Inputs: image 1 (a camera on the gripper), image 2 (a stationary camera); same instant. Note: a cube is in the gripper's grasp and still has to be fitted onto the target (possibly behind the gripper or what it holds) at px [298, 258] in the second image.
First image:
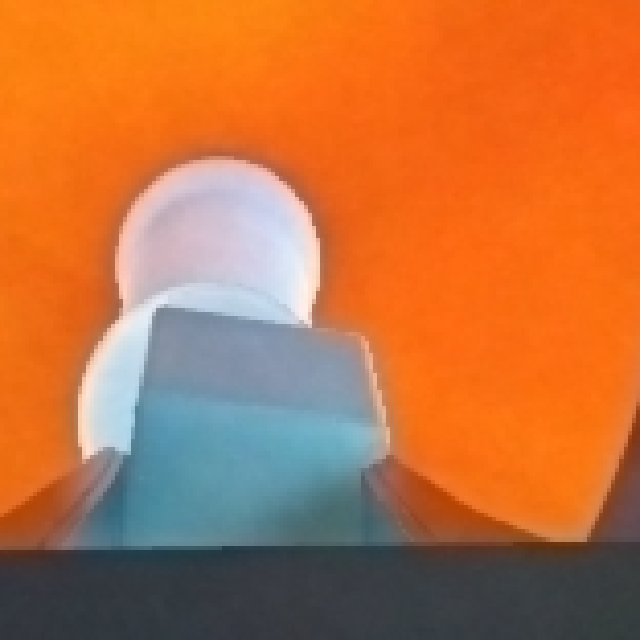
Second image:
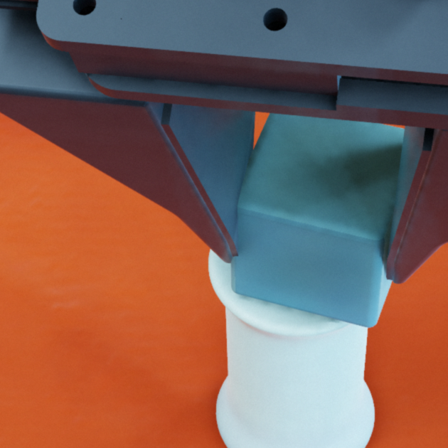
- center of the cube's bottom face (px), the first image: [245, 425]
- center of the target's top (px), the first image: [210, 422]
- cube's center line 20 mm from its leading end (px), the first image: [246, 521]
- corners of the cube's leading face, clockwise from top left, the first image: [153, 299], [369, 332], [339, 553], [121, 518]
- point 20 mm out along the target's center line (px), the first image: [205, 522]
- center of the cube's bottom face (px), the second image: [322, 259]
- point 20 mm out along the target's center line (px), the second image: [300, 179]
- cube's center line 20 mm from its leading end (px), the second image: [326, 178]
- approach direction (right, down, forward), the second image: [0.13, 0.58, 0.80]
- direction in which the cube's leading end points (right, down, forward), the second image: [0.13, 0.60, 0.79]
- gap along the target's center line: 0.0005 m
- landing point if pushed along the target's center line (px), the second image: [321, 261]
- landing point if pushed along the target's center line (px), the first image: [245, 422]
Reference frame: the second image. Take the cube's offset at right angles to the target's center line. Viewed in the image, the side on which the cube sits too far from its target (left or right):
Right
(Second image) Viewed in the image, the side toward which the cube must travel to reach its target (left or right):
Left
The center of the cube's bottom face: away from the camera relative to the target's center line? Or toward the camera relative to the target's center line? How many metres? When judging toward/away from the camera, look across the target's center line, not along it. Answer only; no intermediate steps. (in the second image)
toward, 0.0005 m
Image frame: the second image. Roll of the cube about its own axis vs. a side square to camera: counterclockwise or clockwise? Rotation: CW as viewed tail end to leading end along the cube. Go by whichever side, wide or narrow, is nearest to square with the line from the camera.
clockwise
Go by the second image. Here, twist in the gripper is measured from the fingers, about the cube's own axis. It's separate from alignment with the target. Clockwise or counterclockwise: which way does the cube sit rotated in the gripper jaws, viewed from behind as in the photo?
Clockwise
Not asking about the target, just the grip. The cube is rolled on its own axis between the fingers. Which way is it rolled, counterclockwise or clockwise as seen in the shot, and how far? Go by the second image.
Clockwise, 9.3°
